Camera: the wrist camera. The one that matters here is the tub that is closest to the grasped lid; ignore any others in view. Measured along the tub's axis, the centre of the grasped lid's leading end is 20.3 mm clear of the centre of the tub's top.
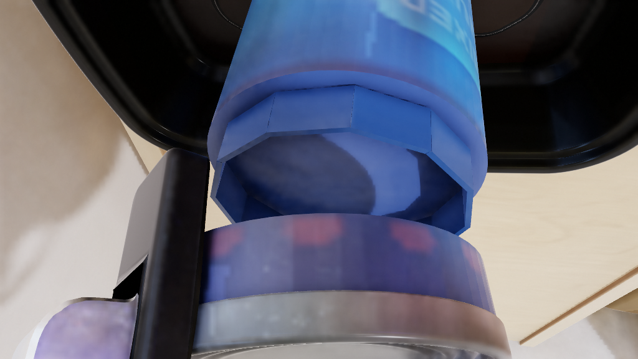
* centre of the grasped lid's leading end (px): [317, 287]
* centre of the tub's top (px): [338, 212]
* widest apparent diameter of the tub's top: 264 px
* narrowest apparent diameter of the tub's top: 132 px
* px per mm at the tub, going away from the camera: 1.9
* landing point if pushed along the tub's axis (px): [327, 210]

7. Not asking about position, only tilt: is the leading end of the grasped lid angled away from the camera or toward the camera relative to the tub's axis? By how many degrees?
toward, 0.5°

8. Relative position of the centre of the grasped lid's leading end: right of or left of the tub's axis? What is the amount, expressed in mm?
left, 2.7 mm

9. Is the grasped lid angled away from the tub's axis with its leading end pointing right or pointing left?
left

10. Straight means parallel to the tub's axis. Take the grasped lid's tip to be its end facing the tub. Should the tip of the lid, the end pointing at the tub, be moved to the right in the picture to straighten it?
Yes
